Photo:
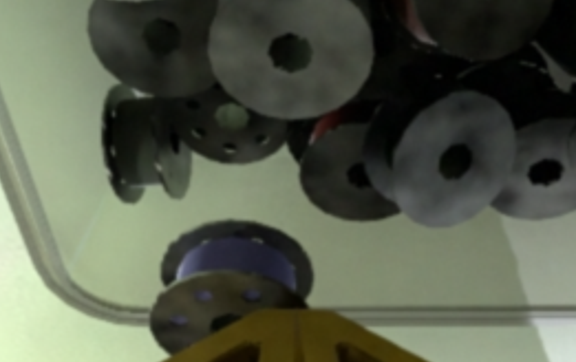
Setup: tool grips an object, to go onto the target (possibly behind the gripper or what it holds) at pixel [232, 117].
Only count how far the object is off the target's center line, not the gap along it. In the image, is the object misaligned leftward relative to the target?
No
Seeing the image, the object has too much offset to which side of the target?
The right
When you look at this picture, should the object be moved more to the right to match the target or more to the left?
left
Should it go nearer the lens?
Yes
